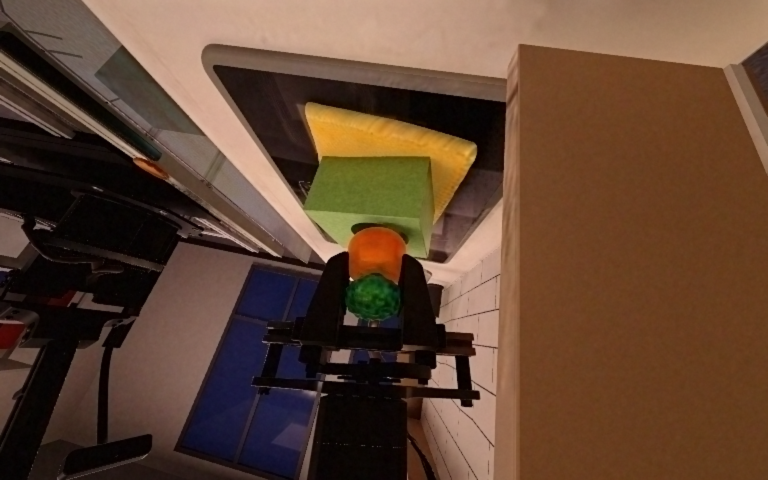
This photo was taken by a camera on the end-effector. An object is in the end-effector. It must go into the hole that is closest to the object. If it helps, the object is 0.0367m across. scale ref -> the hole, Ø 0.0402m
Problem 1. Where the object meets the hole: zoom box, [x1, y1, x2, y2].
[300, 150, 450, 300]
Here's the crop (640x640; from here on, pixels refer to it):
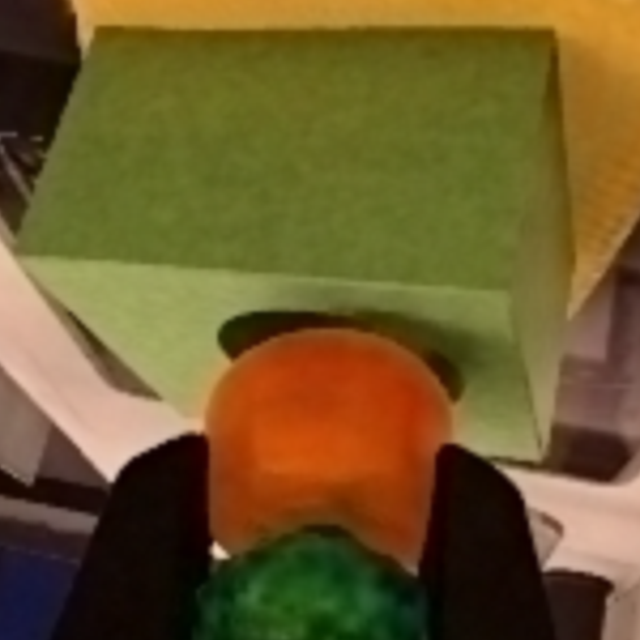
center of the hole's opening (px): (340, 367)
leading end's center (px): (332, 399)
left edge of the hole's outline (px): (217, 338)
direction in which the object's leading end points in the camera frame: [0.03, -0.76, 0.65]
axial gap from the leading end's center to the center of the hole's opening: 0.008 m
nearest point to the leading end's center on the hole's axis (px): (329, 414)
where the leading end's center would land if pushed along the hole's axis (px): (343, 350)

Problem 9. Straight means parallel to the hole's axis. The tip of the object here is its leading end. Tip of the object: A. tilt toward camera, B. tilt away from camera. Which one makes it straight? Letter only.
A

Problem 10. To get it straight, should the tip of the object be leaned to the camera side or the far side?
Lean it 21° to the camera side.

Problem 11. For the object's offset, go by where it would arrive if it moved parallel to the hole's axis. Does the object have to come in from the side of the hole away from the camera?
No

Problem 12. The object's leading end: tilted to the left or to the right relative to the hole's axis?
left
